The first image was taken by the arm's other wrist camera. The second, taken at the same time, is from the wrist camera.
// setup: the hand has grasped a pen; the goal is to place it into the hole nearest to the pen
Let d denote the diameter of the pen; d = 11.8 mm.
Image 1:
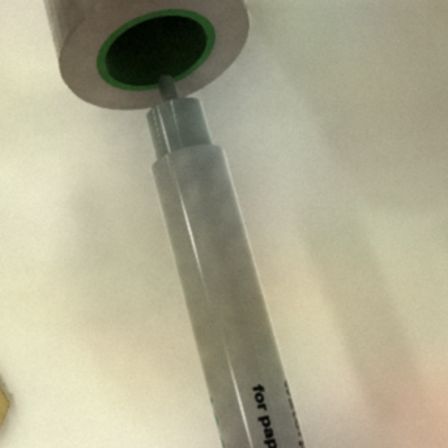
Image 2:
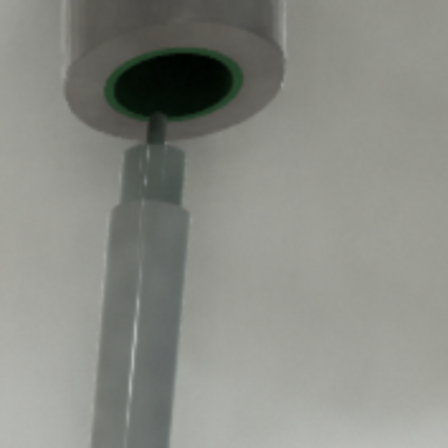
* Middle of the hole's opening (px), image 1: [156, 53]
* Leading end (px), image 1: [164, 76]
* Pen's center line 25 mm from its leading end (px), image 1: [202, 218]
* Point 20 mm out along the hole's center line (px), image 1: [189, 160]
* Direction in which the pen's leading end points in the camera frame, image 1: [-0.21, -0.94, 0.28]
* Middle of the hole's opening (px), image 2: [172, 86]
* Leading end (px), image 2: [158, 113]
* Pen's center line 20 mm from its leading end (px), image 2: [146, 247]
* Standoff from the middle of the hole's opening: 2 mm
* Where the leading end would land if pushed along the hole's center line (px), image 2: [158, 99]
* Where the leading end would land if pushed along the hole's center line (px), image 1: [160, 65]
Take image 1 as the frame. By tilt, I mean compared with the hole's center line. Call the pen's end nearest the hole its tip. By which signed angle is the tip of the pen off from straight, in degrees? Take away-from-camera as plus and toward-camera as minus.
-6°
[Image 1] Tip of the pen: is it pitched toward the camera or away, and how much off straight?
Toward, 6°
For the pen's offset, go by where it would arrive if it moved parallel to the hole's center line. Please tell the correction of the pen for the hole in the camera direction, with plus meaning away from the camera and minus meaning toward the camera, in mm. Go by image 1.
-4 mm
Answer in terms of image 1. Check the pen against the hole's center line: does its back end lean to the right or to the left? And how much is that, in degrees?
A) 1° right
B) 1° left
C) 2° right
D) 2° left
D
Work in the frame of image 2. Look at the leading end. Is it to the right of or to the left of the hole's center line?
Left
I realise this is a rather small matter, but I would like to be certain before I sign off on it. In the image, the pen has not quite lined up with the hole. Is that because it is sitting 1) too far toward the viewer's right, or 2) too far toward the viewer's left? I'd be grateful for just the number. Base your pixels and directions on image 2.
2
